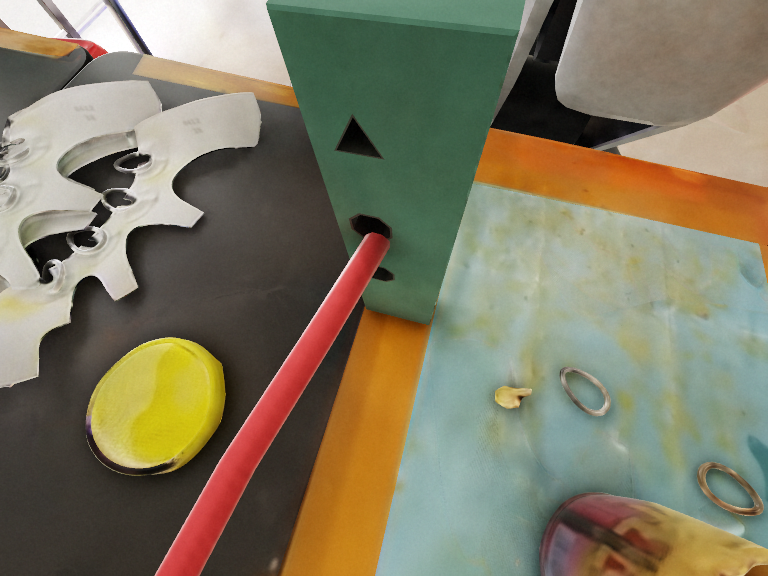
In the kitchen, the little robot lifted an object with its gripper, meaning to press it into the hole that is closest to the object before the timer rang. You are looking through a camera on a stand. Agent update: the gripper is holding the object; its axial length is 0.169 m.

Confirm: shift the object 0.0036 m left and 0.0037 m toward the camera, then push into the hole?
No. Swing the object's rear end 8° right, pivoting on its leading end. Then make that move, and guide it straight in.
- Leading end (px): (378, 240)
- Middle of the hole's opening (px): (371, 228)
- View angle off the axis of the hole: 60°
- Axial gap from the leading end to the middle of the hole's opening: 0.0011 m
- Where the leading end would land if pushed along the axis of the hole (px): (379, 237)
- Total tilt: 9°
